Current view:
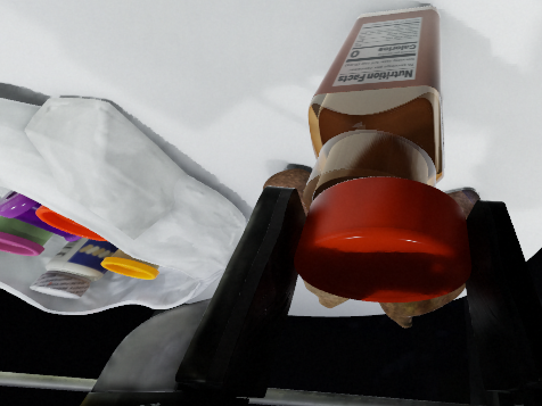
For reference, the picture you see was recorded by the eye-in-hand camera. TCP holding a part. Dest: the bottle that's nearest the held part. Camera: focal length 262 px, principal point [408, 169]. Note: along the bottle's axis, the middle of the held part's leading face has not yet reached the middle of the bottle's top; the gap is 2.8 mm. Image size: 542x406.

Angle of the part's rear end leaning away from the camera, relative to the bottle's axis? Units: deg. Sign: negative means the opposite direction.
-1

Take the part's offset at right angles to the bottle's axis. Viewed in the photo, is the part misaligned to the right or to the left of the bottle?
Right

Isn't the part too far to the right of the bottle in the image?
Yes

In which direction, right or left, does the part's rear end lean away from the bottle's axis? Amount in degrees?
3 degrees right

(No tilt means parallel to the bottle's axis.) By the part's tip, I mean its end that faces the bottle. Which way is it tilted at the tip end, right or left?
left

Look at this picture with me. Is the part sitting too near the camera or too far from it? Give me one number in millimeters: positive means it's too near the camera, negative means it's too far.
-1 mm

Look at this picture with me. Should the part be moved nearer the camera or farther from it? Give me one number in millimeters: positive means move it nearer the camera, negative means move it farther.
+1 mm

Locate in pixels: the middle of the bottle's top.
[369, 212]

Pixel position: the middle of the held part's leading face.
[388, 225]

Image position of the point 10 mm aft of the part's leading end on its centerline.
[386, 259]

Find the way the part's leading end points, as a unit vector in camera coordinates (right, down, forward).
[0.01, -0.74, 0.67]

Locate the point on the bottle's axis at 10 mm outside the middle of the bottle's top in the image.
[363, 244]

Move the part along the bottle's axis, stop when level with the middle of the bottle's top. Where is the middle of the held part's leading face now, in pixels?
[389, 217]

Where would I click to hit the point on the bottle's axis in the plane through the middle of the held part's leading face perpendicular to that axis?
[368, 220]
